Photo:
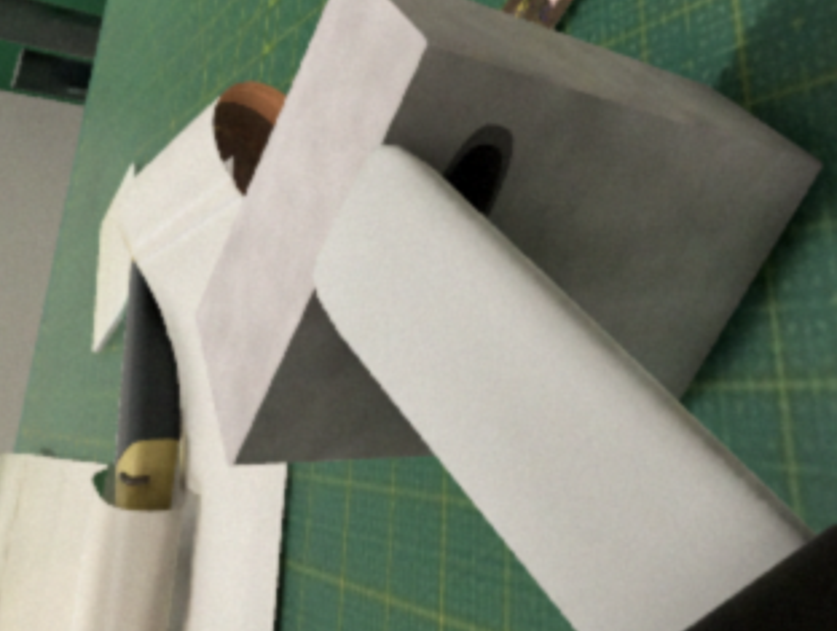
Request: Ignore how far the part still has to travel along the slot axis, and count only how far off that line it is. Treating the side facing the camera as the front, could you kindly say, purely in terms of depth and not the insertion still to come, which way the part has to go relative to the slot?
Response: Toward the back
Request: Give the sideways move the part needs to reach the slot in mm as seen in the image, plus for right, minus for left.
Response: +9 mm
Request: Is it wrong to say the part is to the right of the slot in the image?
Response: Yes
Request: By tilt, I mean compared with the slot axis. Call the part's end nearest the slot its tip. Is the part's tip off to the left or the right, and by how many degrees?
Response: The left, 10.7°
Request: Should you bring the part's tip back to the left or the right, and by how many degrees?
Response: The right, 10.7°
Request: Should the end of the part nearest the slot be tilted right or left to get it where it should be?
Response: right
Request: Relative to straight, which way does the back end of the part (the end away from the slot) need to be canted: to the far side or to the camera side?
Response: Camera side
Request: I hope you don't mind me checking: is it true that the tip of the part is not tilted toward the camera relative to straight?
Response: No
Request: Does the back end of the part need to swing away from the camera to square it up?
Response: No
